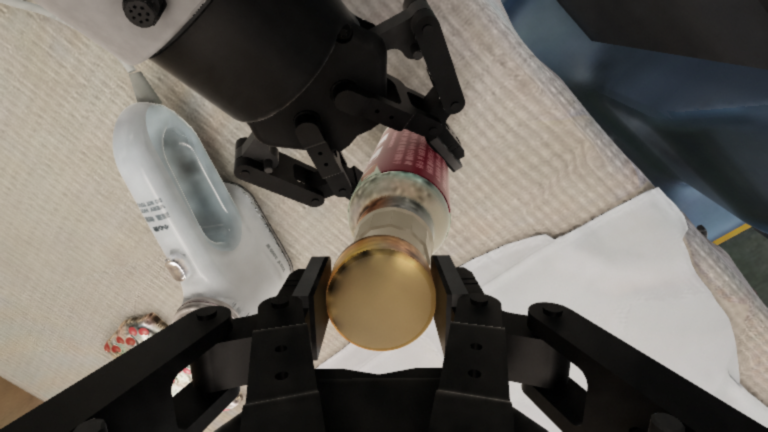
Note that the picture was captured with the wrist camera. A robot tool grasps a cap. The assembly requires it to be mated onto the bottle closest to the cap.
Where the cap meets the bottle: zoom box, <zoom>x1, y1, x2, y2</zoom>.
<zoom>290, 170, 490, 370</zoom>
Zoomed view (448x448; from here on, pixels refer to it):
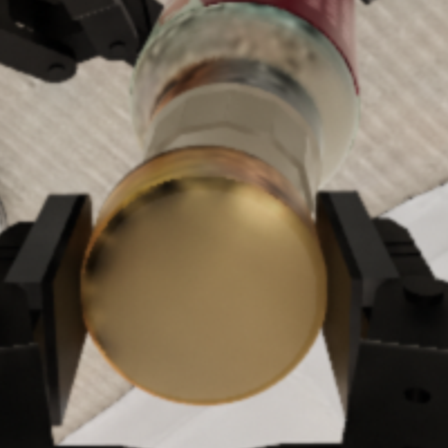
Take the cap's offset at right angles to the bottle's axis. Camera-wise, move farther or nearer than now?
Nearer
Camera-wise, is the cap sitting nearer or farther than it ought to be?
farther
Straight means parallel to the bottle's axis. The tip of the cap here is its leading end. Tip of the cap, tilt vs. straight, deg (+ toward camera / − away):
-15°
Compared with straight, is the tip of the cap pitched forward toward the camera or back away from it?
The tip is pitched back away from the camera.
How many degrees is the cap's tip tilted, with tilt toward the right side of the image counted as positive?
-4°
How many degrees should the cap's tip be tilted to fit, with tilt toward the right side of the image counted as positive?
4°
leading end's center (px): (204, 252)
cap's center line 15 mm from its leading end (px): (203, 288)
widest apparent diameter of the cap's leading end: 226 px
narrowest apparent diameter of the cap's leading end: 210 px
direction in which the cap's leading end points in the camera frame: [0.00, -0.22, 0.98]
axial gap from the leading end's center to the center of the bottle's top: 15 mm
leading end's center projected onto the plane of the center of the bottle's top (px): (214, 208)
